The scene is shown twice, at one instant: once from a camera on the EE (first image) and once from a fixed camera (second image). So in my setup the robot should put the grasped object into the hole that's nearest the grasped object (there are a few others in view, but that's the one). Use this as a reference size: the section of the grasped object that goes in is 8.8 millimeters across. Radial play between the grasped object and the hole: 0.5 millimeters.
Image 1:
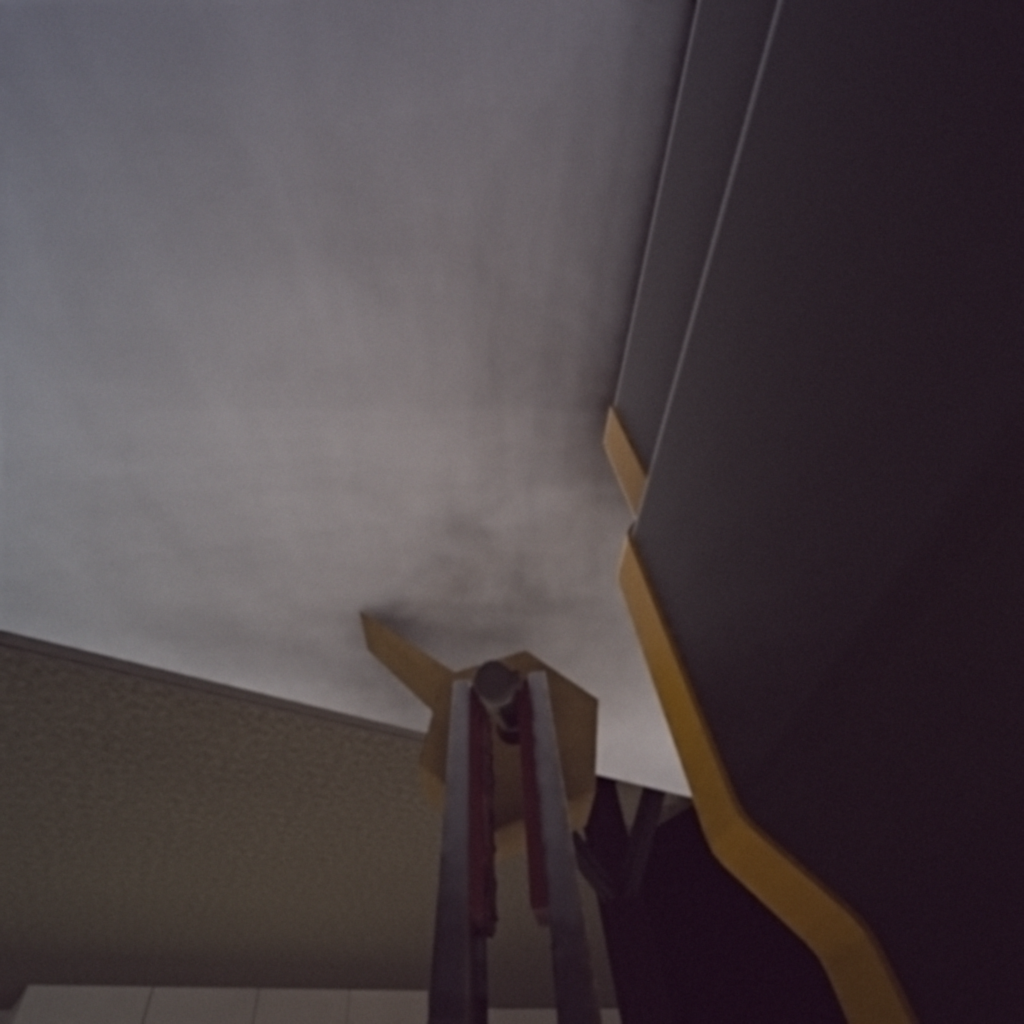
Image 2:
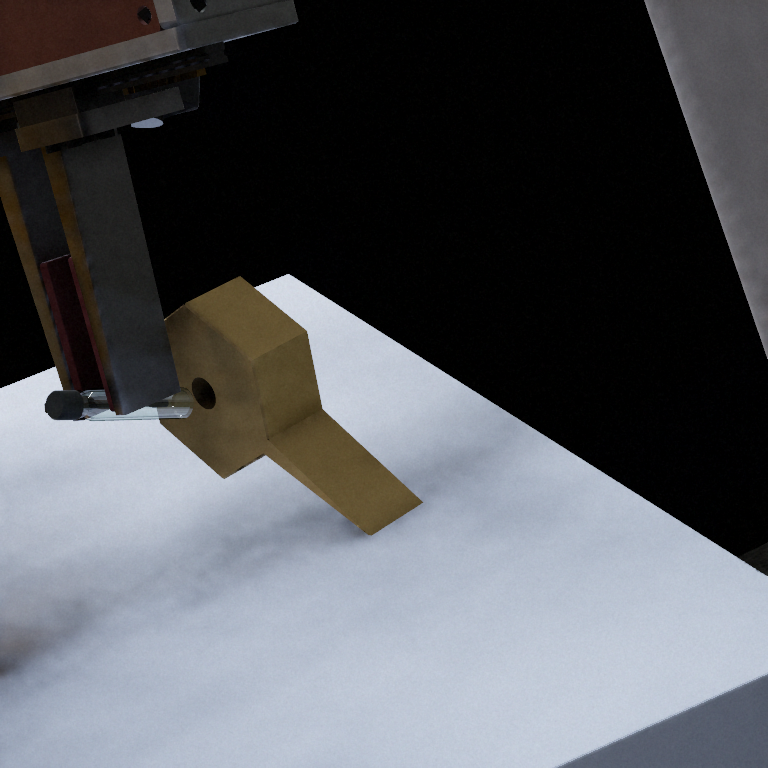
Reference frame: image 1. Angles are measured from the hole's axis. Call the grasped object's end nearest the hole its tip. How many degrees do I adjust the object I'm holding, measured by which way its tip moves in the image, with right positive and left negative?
-5°

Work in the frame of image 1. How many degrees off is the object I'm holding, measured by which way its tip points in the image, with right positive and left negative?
5°

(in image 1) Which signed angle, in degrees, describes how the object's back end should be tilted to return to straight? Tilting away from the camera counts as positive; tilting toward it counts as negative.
+23°

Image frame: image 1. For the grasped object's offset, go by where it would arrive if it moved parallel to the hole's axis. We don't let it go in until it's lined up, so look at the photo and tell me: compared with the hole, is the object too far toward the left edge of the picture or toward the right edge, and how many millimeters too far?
Toward the left edge, 0.6 mm

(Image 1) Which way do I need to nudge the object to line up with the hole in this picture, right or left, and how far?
Right, 0.6 mm
